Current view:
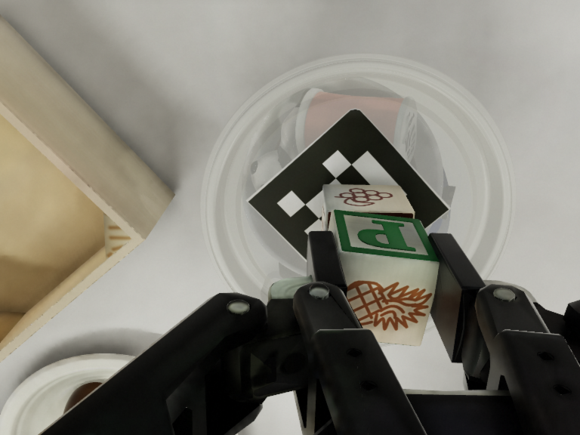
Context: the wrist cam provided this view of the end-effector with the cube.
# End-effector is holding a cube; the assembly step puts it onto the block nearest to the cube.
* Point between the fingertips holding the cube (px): [377, 260]
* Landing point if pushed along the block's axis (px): [367, 250]
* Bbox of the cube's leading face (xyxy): [317, 208, 420, 294]
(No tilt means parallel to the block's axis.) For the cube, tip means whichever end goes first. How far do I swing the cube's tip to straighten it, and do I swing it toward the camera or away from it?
4°, away from the camera
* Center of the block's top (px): [368, 251]
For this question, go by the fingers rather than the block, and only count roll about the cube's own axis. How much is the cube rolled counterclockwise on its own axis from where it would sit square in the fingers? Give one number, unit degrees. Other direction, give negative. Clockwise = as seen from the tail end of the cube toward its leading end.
-6
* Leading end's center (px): [367, 253]
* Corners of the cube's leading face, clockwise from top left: [331, 208], [420, 218], [401, 294], [317, 285]
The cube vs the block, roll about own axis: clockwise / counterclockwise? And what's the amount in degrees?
7 degrees clockwise
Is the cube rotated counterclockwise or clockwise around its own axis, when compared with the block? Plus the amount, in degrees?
7 degrees clockwise
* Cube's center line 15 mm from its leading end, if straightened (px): [373, 273]
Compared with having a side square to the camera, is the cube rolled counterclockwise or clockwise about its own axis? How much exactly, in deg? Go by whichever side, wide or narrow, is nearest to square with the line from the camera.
25 degrees clockwise
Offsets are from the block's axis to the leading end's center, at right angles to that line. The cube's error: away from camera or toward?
Toward the camera.
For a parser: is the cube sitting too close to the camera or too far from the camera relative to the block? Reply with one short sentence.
It is too close to the camera.
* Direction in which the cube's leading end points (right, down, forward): [-0.01, -0.41, 0.91]
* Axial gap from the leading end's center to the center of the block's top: 2.3 mm
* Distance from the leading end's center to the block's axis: 0.6 mm
